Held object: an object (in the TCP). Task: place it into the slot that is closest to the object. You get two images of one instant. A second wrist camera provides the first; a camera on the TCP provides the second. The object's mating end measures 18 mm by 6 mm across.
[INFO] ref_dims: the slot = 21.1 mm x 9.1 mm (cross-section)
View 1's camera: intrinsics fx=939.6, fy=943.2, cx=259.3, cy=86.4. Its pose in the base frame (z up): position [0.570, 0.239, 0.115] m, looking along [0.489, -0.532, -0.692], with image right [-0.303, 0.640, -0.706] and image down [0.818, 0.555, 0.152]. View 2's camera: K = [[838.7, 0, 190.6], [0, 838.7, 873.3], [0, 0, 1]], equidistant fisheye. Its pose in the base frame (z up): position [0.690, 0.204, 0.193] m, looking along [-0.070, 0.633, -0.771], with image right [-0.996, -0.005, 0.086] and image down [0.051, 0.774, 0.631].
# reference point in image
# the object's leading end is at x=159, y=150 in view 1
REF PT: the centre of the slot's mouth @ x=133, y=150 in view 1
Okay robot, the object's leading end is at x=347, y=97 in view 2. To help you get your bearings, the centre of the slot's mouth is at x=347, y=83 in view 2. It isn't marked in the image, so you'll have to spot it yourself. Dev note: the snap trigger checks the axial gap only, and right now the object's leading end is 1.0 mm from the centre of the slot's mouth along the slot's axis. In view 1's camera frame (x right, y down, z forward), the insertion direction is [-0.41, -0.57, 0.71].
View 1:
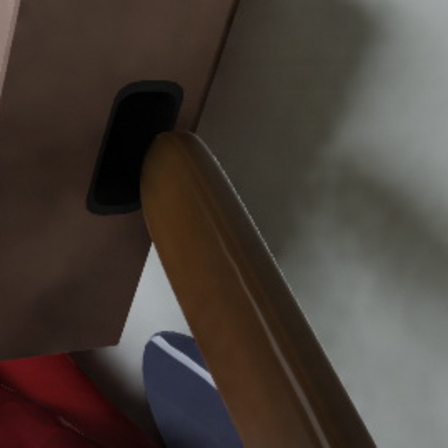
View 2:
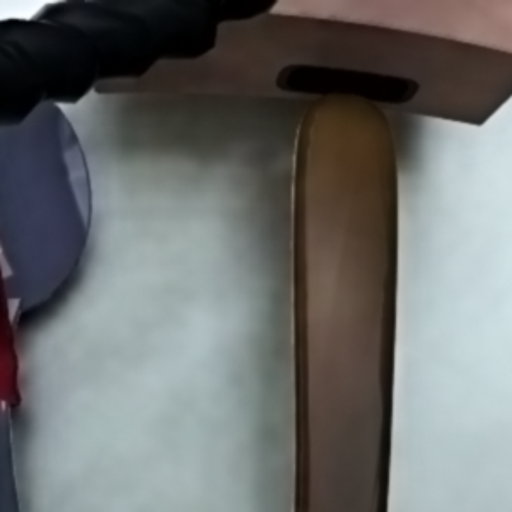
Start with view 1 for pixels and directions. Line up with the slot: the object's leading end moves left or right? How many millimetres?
Left, 3.3 mm
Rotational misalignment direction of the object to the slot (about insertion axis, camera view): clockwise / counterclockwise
counterclockwise
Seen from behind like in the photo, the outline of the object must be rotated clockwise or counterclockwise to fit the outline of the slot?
clockwise
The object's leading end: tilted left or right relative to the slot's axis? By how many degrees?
Right, 2°
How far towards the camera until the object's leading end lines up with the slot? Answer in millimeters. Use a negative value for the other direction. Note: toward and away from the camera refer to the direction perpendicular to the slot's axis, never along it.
1.3
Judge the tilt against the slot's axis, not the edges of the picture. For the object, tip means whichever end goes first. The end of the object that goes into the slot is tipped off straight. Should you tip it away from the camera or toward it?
away
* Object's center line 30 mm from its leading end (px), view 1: x=237, y=313
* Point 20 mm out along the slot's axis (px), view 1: x=182, y=246
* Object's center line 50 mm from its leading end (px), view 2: x=339, y=337
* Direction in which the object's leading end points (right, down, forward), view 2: [0.05, -0.92, -0.39]
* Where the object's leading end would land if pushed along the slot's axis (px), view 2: x=347, y=92
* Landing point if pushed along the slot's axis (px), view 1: x=156, y=145
